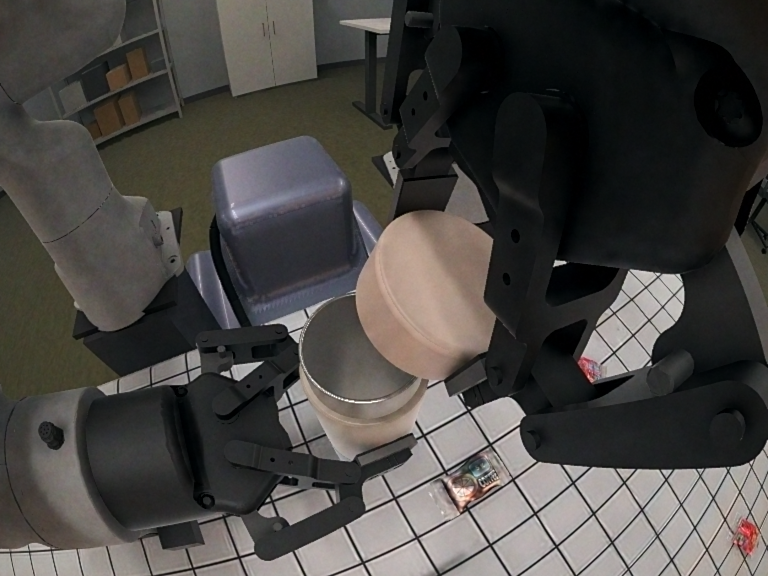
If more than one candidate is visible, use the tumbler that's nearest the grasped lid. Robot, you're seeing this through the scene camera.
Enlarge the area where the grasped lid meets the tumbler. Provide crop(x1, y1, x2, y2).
crop(200, 160, 590, 550)
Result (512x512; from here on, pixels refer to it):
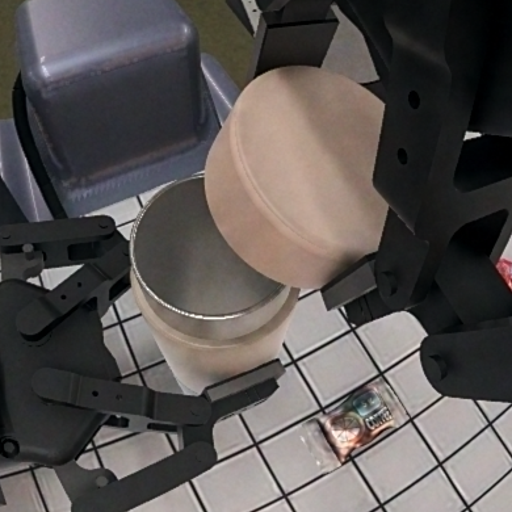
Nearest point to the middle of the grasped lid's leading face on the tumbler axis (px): (212, 218)
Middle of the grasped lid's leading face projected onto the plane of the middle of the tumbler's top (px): (296, 213)
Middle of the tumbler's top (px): (213, 238)
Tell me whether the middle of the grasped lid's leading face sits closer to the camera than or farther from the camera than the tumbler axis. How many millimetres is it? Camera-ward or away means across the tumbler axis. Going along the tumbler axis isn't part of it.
Farther, 12 mm
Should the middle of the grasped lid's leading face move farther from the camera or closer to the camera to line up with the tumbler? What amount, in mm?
Closer, 12 mm
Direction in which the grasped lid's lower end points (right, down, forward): [-0.34, 0.49, 0.80]
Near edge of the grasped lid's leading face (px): (293, 287)
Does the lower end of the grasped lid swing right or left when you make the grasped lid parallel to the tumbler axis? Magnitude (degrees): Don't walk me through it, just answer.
Right, 20°
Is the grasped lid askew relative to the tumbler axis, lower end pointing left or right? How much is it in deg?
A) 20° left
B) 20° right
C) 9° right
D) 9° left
A
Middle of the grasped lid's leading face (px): (300, 193)
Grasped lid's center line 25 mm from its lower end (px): (340, 152)
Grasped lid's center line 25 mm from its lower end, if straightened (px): (310, 139)
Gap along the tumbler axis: 12 mm
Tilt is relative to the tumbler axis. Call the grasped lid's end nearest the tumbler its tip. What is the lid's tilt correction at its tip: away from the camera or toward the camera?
The tip needs 6° toward the camera.
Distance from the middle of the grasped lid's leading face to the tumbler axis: 29 mm
